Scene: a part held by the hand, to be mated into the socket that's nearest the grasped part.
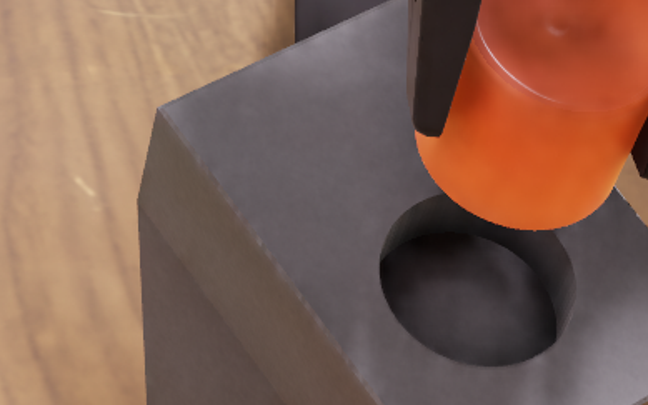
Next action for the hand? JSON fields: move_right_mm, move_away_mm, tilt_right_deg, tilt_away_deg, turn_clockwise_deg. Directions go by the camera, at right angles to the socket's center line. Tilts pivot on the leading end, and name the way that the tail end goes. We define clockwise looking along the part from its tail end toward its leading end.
{"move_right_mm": 2.5, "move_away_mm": 0.9, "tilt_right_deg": 0, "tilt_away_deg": -2, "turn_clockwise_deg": 0}
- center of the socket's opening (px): (478, 277)
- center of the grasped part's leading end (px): (517, 141)
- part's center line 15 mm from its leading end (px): (548, 73)
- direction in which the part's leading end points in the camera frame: [-0.27, 0.48, 0.83]
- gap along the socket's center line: 34 mm
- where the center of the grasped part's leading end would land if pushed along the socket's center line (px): (460, 275)
